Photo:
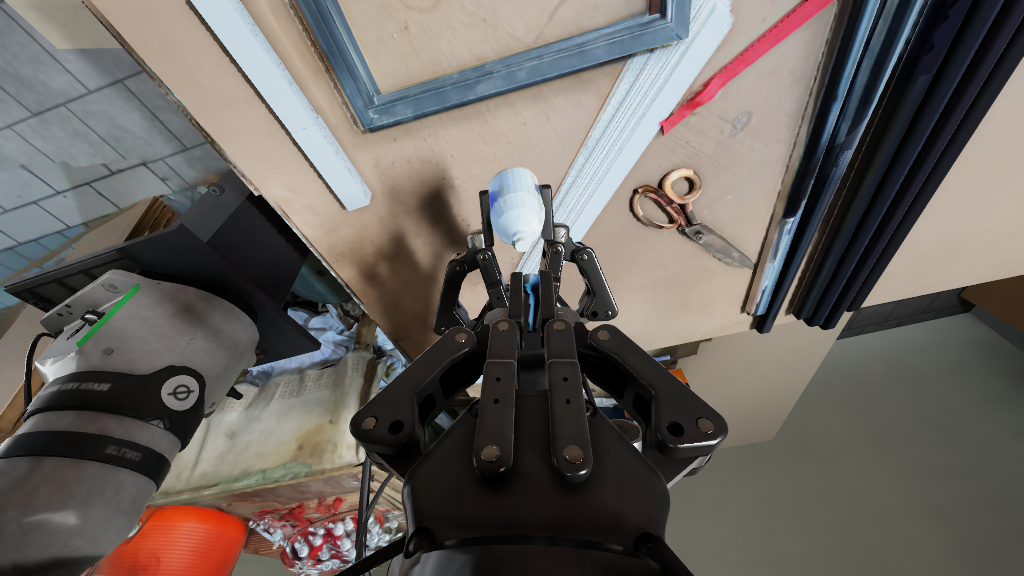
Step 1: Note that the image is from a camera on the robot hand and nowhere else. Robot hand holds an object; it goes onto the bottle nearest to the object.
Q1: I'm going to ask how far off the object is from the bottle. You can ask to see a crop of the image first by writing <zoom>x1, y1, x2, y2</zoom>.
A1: <zoom>460, 200, 610, 350</zoom>
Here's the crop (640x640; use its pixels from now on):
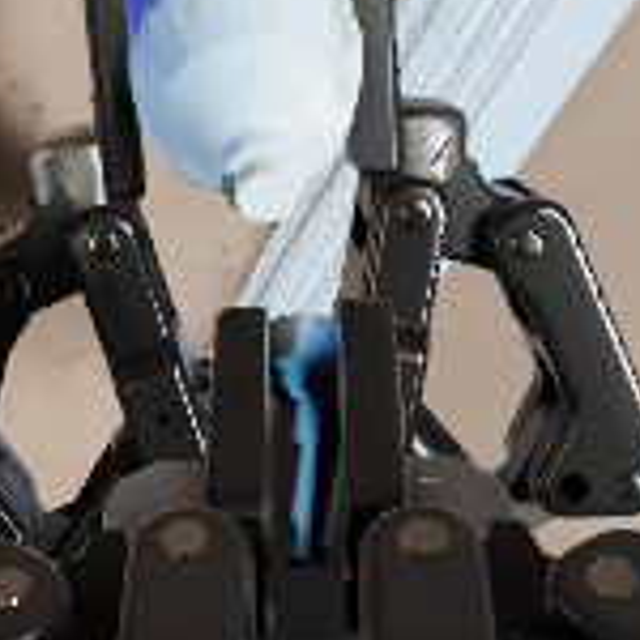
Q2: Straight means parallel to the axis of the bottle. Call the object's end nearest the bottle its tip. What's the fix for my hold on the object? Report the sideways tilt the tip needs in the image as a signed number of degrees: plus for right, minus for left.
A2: -10°
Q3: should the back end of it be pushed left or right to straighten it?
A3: right
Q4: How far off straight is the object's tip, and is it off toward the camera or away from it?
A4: 12°, toward the camera
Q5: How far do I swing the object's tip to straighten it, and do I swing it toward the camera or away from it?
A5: 12°, away from the camera
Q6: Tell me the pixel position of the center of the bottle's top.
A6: (267, 197)
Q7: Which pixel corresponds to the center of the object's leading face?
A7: (303, 340)
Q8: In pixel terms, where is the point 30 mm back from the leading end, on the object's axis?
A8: (295, 550)
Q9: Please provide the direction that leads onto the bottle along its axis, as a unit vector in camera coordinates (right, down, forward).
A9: [-0.08, -0.70, 0.71]
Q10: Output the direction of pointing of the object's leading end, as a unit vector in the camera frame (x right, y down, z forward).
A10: [0.06, -0.85, 0.53]
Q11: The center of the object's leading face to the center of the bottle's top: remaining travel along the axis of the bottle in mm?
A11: 30.9 mm
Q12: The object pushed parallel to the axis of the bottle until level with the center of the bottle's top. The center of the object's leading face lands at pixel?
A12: (278, 195)
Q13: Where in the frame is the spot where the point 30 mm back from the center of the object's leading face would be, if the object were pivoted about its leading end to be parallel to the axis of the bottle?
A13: (334, 517)
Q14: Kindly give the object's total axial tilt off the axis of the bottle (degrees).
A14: 16 degrees
